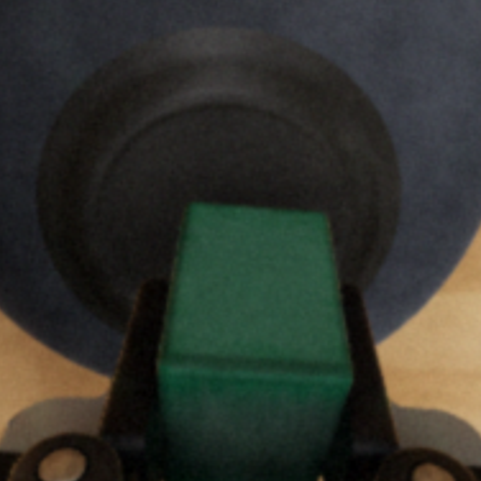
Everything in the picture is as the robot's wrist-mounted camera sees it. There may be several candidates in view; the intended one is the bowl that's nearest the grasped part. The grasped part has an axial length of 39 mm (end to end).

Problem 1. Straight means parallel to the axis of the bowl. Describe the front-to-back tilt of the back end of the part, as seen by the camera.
Leaning away from the camera
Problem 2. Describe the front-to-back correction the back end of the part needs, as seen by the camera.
Leaning toward the camera
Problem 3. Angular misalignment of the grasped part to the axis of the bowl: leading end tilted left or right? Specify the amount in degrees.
5.5° right
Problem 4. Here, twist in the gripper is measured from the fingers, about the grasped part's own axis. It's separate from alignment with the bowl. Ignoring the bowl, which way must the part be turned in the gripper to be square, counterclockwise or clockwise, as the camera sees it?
It must be turned counterclockwise in the gripper.
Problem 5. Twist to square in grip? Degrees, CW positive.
-1.8°
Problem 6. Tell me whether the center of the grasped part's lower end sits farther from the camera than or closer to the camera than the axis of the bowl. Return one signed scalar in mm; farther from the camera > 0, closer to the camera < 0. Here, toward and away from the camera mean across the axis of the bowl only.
+2.2
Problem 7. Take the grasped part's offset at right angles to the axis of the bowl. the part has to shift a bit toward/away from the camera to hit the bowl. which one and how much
toward, 2.2 mm
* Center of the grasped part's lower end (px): (249, 280)
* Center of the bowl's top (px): (224, 232)
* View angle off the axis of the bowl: 29.1°
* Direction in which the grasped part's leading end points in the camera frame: [0.01, -0.70, 0.71]
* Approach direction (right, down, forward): [-0.08, -0.62, 0.78]
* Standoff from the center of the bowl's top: 16.3 mm
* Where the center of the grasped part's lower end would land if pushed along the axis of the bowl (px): (243, 239)
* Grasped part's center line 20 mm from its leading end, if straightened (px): (258, 345)
